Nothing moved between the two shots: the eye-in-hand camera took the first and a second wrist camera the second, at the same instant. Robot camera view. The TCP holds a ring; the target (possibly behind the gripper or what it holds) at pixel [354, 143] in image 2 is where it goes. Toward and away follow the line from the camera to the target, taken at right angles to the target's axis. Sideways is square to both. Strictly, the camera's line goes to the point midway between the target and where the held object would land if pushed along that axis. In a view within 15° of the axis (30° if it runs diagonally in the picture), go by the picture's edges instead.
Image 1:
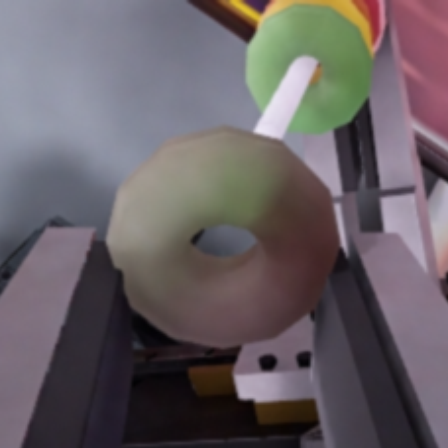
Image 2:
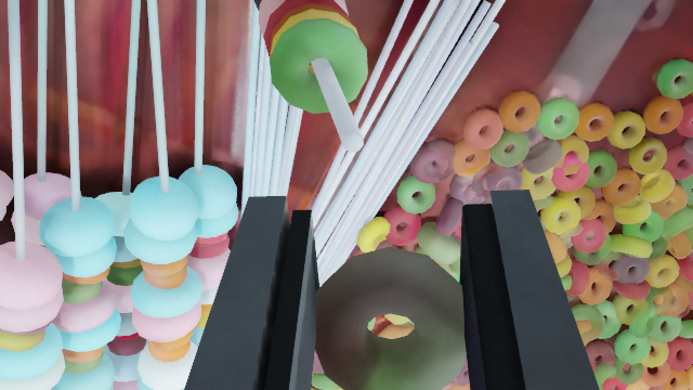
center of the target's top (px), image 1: [265, 137]
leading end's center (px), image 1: [223, 216]
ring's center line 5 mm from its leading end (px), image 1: [223, 250]
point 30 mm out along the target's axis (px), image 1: [203, 244]
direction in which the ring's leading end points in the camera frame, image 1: [-0.02, -0.67, 0.75]
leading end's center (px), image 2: [391, 309]
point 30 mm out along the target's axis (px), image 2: [403, 254]
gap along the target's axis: 34 mm
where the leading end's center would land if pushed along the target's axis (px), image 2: [338, 172]
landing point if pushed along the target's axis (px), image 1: [290, 99]

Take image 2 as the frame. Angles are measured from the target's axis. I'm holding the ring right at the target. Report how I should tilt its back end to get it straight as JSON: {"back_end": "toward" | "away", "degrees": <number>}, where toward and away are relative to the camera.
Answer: {"back_end": "away", "degrees": 12}

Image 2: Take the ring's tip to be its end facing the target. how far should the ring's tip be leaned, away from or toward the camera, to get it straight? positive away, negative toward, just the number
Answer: -12°

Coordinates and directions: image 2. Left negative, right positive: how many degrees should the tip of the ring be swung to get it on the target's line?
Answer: -10°

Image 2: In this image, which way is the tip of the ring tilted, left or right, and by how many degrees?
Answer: Right, 10 degrees

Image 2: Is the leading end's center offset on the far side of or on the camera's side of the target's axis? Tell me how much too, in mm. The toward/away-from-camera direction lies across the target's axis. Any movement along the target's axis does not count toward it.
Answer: far side, 4 mm

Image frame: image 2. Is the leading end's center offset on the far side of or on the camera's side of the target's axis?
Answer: far side
